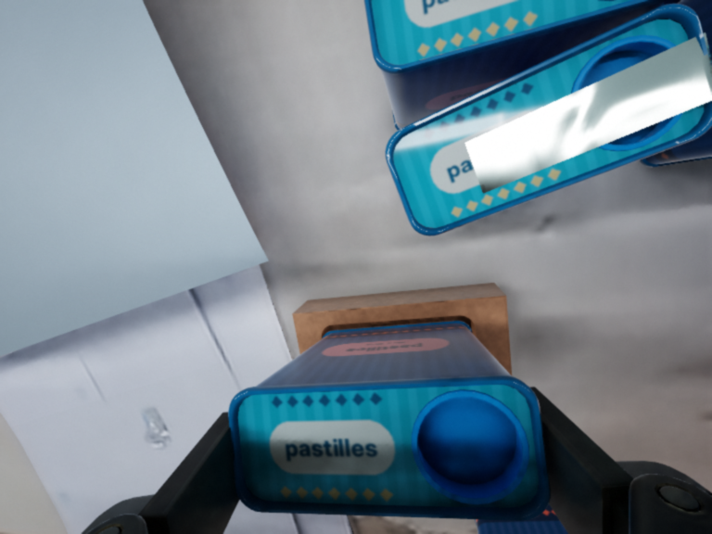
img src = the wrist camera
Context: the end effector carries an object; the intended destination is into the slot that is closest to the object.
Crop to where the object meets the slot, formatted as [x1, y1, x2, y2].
[220, 144, 610, 534]
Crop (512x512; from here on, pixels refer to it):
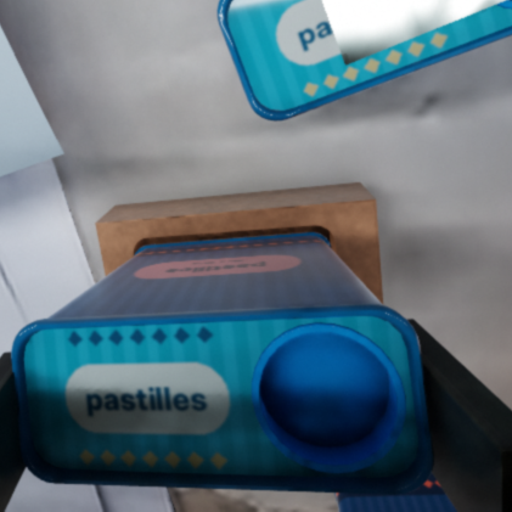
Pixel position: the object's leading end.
(231, 278)
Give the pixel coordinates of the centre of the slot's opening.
(232, 273)
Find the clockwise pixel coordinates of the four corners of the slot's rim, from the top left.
(130, 239), (333, 223), (341, 311), (144, 317)
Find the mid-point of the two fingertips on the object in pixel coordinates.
(207, 346)
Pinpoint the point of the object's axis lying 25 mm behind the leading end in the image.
(226, 297)
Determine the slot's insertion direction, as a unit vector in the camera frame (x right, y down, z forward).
[0.19, -0.20, 0.96]
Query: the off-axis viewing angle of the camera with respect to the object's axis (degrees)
15
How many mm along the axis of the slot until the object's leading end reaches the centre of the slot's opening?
6 mm
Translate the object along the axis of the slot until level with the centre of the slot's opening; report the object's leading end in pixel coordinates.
(232, 271)
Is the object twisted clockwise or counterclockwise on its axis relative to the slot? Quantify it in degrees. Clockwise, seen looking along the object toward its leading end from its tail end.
0 deg
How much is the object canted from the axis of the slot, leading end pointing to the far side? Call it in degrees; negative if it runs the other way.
12
